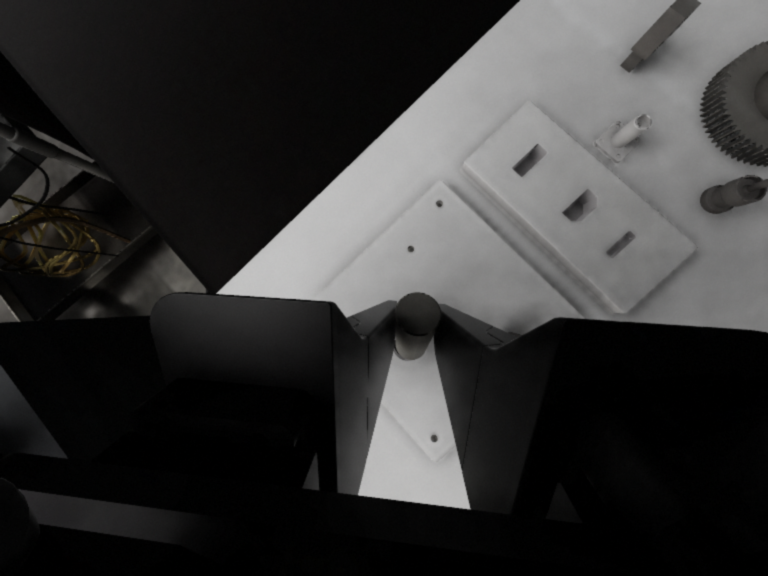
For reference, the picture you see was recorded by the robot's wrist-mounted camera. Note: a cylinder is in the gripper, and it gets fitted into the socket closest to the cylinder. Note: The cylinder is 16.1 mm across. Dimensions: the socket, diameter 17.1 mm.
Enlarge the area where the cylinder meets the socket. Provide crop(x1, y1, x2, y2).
crop(330, 300, 470, 440)
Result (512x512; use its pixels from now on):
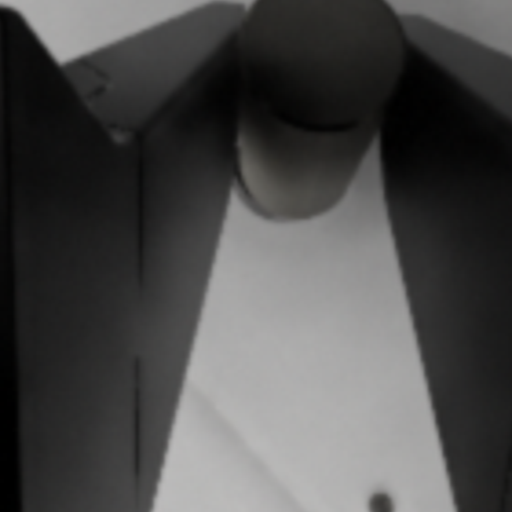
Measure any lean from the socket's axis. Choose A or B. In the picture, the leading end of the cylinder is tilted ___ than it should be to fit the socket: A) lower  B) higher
A
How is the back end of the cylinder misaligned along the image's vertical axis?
Tilted up
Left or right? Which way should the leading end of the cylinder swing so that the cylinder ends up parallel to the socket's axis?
right
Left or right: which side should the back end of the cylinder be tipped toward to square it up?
Left
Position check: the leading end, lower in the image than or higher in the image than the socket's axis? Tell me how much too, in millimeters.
1.5 mm higher
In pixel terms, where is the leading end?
(296,161)
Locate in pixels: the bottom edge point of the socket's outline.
(286,222)
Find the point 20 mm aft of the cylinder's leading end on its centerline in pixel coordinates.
(304,126)
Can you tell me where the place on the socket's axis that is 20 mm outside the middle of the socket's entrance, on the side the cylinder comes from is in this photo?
(286,189)
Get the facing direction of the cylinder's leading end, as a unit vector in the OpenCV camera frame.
[0.05, 0.42, 0.91]
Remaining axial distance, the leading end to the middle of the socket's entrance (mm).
Hard to tell when looking along the axis: about 4 to 19 mm. A look from the side would help.
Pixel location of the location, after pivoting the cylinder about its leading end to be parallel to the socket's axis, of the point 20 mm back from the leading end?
(298,188)
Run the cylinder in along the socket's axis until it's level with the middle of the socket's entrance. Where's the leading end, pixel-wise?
(295,154)
